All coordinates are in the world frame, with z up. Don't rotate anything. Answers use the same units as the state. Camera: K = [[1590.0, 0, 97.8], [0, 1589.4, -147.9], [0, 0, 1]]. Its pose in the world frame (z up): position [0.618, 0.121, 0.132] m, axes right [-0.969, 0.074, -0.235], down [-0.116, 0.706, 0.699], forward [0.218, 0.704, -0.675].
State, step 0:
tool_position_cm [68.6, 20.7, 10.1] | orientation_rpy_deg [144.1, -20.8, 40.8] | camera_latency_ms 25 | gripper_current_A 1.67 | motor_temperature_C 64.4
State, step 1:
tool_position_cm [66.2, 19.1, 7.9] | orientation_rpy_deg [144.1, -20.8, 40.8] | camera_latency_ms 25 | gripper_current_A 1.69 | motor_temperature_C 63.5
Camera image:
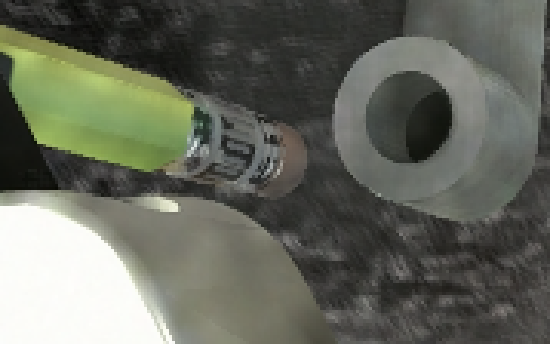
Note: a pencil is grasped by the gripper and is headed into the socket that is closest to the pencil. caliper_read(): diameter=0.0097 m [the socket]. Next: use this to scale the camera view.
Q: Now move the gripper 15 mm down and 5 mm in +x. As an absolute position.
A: [66.7, 19.1, 6.4]
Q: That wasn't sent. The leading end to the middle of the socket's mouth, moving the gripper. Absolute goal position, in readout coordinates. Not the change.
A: [65.1, 20.6, 6.1]
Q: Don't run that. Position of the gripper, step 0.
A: [68.6, 20.7, 10.1]
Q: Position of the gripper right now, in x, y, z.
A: [66.2, 19.1, 7.9]
